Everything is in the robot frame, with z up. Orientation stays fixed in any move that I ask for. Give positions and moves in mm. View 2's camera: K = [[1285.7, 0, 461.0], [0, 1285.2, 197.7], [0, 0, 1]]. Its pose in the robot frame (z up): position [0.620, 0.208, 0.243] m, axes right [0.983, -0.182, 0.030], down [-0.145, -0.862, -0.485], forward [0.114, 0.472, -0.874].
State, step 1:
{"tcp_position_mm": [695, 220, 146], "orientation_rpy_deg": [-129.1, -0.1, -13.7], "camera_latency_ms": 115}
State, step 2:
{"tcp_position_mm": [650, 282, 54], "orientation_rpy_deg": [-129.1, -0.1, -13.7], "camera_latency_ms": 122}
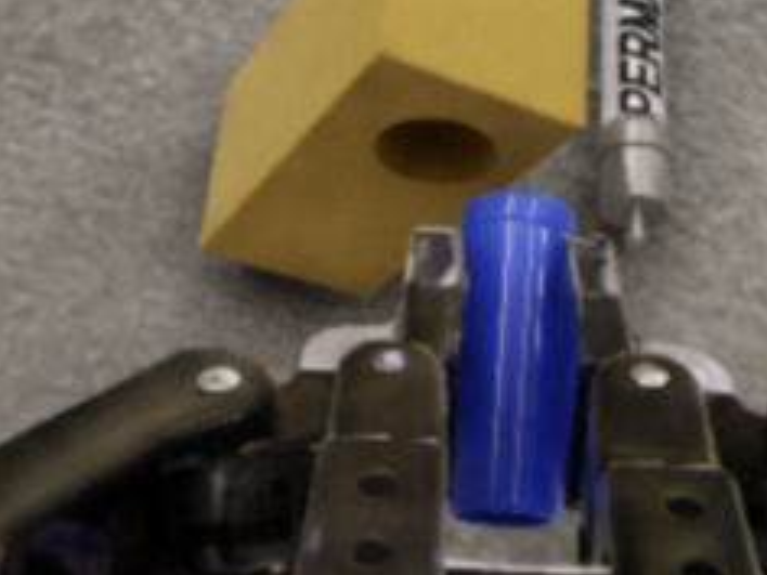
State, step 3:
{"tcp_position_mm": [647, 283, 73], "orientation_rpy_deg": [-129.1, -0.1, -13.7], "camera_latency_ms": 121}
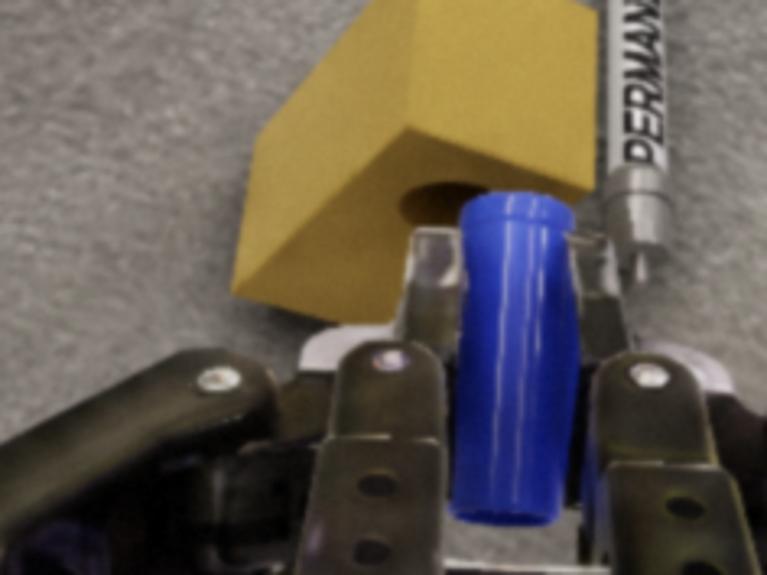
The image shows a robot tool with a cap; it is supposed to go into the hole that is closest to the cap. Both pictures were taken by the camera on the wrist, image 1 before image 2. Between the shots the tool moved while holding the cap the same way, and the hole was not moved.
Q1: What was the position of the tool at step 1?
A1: [695, 220, 146]
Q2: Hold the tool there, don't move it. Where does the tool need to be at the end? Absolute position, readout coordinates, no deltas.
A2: [647, 283, 73]
